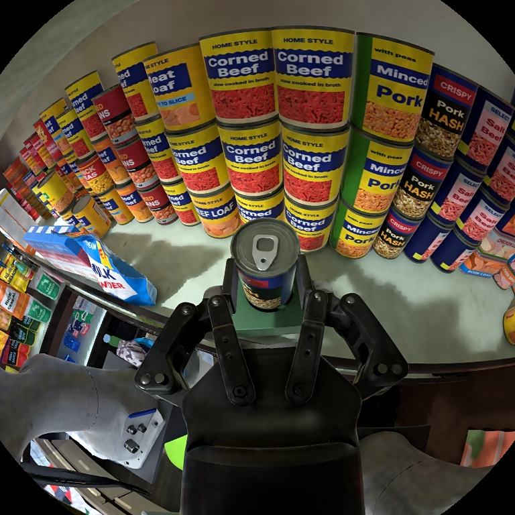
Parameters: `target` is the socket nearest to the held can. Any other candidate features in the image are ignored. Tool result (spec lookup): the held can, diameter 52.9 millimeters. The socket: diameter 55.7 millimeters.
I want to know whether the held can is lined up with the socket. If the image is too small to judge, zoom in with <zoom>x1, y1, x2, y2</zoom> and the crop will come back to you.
<zoom>220, 200, 340, 320</zoom>
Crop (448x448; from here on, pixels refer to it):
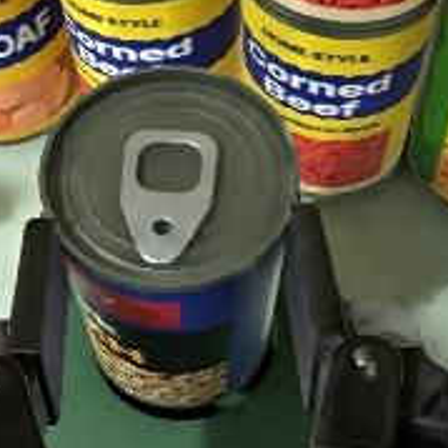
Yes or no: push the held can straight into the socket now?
No. Tilt the held can's top 3 degrees left and 3 degrees to the far side, pivoting on its leading end. Then push it straight in.
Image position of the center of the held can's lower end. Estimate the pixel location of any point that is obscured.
[179, 320]
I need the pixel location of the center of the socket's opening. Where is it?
[184, 331]
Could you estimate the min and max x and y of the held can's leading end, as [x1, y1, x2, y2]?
[89, 239, 271, 408]
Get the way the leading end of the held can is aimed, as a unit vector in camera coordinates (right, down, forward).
[0.07, 0.49, 0.87]
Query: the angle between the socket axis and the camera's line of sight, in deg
25
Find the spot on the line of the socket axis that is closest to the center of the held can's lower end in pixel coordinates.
[182, 321]
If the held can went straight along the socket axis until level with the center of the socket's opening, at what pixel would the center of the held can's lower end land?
[182, 331]
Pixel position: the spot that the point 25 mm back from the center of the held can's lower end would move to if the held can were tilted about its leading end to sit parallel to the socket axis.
[172, 280]
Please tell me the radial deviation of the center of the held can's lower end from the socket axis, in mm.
0.6
